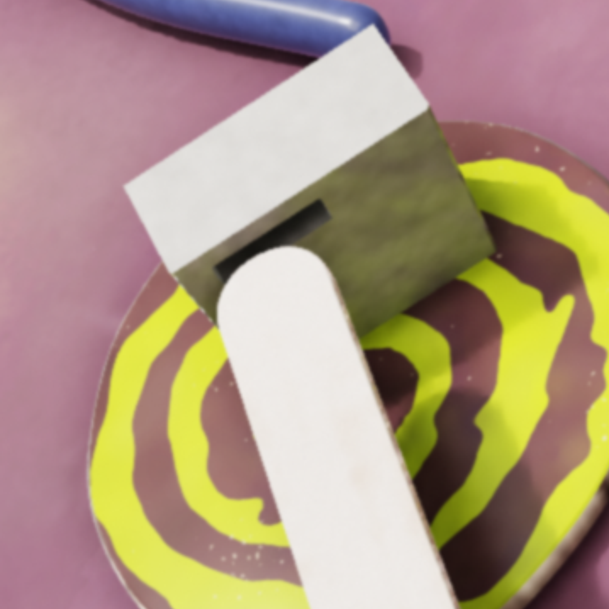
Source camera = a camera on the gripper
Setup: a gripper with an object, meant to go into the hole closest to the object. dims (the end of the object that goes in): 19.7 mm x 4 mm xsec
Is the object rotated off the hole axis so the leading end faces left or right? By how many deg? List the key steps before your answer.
Leading end at x=262, y=261
50 mm back along its center line: x=350, y=513
If it were straight, that would be at x=393, y=490
The difference has a component of 48.9 px left
At about 6.89 px/mm, that's 48.9 / 6.89 = 7.1 mm
Its back end leans asin(7.1 / 50) = 8° that way, so its leading end points right
=> right, 8 degrees

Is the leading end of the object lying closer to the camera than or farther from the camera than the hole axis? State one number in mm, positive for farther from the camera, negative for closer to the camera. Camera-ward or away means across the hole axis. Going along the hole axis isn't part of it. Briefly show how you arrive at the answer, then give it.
Leading end at x=262, y=261, hole at x=272, y=242
Gap along the axis ≈ 4.2 mm
Pushed straight in, it lands at x=252, y=244
Its miss has a component of 8.8 px closer to the camera
Scale that way ≈ 4.51 px/mm
Offset = 8.8 / 4.51 = 2.0 mm
=> -2.0

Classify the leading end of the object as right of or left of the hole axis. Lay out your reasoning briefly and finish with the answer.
Leading end at x=262, y=261, hole at x=272, y=242
Gap along the axis ≈ 4.2 mm
Pushed straight in, it lands at x=252, y=244
Its miss has a component of 17.7 px left
Scale that way ≈ 6.17 px/mm
Offset = 17.7 / 6.17 = 2.9 mm
=> left

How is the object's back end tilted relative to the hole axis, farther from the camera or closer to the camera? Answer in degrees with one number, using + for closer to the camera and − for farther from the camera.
0

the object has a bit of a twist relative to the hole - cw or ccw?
ccw

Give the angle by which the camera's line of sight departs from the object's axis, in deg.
48 degrees

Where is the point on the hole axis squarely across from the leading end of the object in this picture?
x=282, y=260
